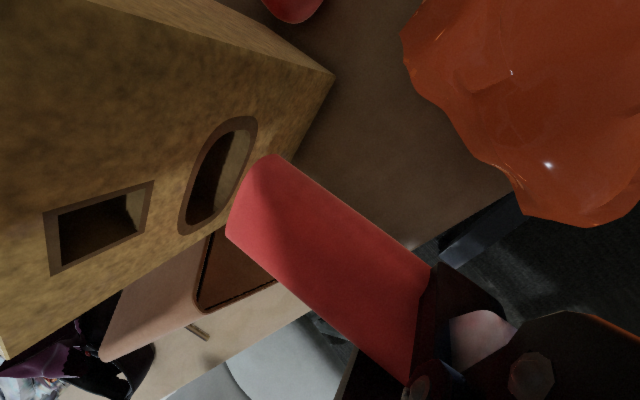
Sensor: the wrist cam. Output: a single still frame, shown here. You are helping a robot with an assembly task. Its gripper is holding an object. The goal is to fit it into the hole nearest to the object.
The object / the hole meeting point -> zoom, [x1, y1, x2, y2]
[80, 20, 460, 400]
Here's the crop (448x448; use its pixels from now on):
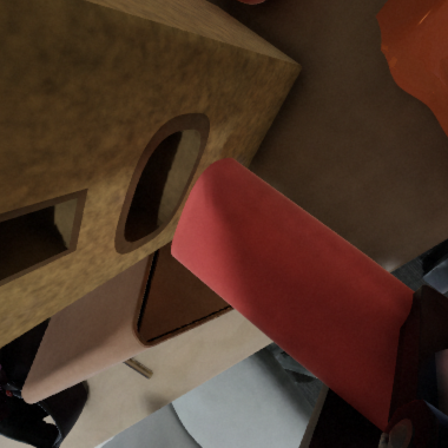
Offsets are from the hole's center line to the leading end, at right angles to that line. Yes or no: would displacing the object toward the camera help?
Yes
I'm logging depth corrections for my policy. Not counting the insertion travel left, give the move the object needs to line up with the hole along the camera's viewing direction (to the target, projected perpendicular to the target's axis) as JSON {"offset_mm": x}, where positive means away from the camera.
{"offset_mm": -11.1}
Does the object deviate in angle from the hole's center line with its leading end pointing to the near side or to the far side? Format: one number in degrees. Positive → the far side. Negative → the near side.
+5.9
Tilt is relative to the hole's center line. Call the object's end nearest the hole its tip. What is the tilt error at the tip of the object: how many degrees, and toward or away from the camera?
5.9° away from the camera
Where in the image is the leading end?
[203, 209]
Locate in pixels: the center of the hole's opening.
[162, 189]
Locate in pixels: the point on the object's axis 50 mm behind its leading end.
[325, 306]
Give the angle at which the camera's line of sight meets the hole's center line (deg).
64.6 degrees
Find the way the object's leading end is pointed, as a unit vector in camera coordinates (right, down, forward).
[-0.79, -0.58, 0.18]
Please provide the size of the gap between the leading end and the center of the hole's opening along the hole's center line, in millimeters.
9.8 mm
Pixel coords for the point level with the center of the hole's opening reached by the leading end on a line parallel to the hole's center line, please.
[180, 192]
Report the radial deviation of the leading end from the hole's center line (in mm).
11.4 mm
